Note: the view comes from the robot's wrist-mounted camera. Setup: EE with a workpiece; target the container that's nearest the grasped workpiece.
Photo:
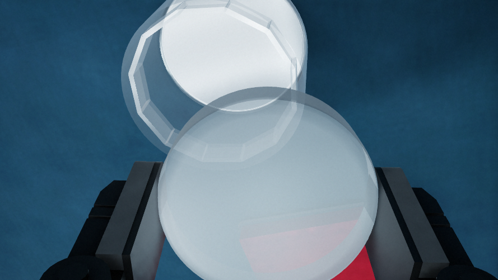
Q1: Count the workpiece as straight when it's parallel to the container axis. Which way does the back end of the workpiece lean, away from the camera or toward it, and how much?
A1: Toward the camera, 14 degrees.
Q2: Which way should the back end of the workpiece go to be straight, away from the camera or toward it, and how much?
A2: Away from the camera, 14 degrees.
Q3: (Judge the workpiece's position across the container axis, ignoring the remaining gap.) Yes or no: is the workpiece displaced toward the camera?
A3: No
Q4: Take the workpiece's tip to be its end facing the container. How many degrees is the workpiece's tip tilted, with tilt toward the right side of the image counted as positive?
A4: -3°
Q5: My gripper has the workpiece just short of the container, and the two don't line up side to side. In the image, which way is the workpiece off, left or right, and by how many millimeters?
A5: Right, 20.8 mm
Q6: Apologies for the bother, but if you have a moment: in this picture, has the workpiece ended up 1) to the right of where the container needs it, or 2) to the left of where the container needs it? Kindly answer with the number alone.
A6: 1
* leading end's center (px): x=266, y=186
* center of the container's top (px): x=212, y=92
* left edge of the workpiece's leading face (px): x=166, y=161
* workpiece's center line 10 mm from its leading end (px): x=267, y=203
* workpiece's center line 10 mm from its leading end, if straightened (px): x=262, y=210
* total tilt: 14°
